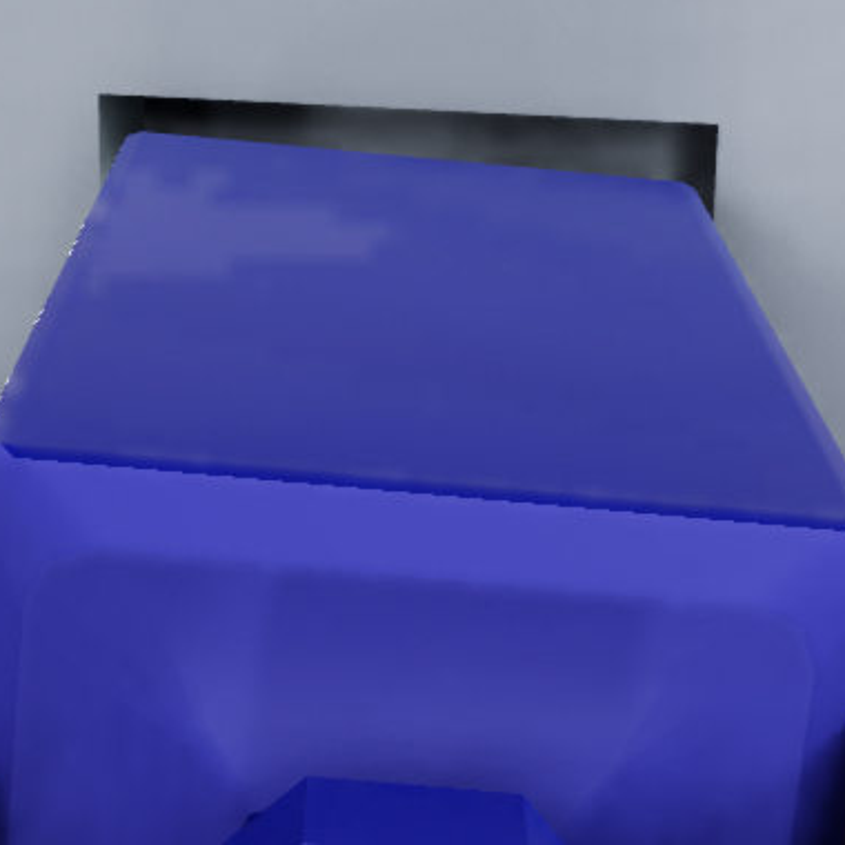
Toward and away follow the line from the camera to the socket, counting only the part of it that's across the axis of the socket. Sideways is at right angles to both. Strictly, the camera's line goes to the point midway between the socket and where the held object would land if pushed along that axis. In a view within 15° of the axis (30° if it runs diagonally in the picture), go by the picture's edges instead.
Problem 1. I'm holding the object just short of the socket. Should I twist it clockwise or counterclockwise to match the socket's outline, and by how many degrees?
Counterclockwise, 4 degrees.
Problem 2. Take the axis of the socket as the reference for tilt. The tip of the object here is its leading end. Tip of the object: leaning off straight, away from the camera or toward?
Away
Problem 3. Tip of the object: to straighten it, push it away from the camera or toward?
Toward
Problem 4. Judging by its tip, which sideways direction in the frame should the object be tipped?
Right
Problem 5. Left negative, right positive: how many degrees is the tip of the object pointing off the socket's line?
-7°
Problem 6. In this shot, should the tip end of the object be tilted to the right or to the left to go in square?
It should be tilted to the right.
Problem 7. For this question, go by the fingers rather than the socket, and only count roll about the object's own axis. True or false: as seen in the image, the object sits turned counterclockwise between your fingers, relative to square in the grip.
False
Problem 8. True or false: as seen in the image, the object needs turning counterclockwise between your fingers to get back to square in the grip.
True
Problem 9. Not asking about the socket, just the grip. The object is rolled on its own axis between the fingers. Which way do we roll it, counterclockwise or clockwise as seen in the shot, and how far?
Counterclockwise, 5°
